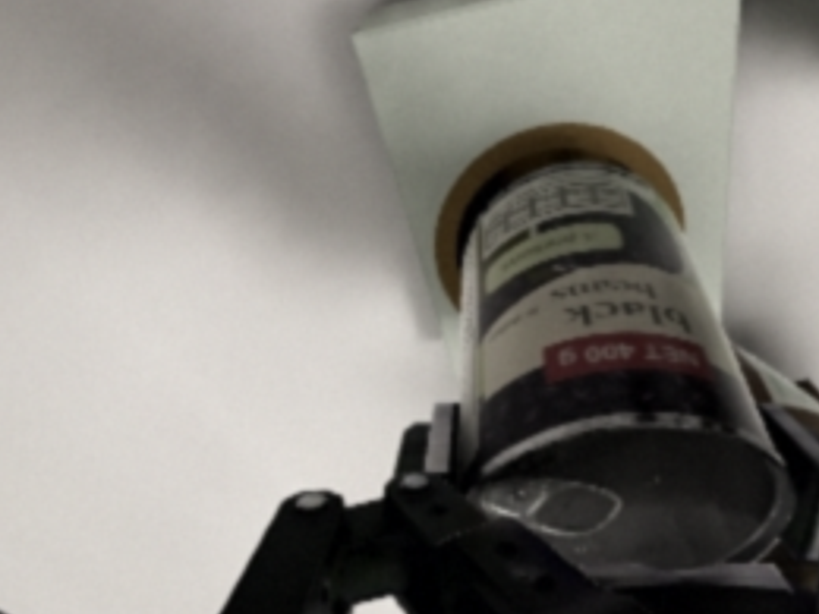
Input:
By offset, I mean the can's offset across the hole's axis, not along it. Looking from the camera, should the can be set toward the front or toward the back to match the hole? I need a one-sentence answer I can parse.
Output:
It should be set toward the back.

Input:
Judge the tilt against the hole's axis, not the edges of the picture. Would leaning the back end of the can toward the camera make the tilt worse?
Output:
No

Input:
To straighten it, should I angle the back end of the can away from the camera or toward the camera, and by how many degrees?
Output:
Toward the camera, 5 degrees

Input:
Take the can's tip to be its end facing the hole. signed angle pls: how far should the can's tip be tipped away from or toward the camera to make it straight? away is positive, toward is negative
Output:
+5°

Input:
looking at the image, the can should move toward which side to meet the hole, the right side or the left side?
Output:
the left side

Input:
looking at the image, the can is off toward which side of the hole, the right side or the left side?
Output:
the right side
